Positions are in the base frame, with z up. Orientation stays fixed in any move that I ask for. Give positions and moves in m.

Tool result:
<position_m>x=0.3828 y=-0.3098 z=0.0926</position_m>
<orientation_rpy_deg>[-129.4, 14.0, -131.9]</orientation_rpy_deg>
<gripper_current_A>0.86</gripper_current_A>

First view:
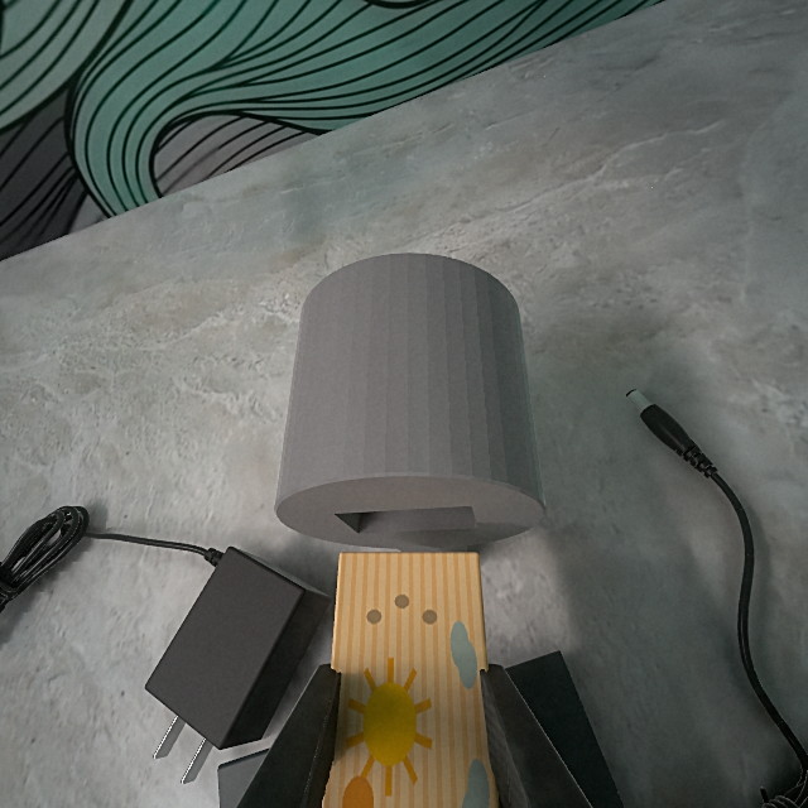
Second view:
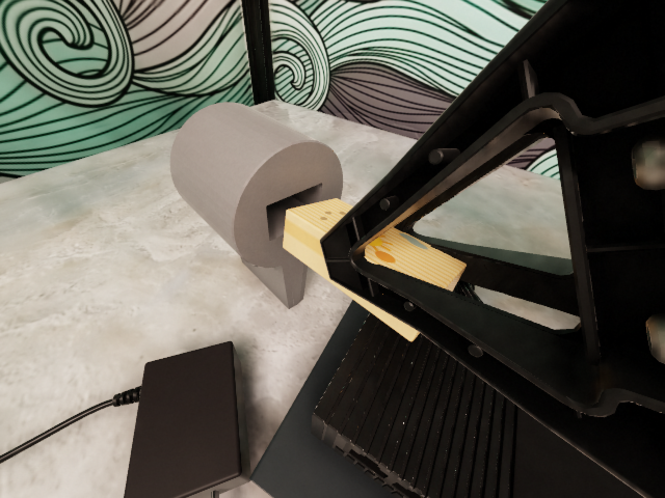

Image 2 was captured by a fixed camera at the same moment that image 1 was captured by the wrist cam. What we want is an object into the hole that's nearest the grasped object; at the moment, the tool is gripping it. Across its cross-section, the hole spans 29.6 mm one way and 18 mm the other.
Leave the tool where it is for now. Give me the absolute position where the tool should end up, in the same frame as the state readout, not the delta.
x=0.3828 y=-0.3098 z=0.0926
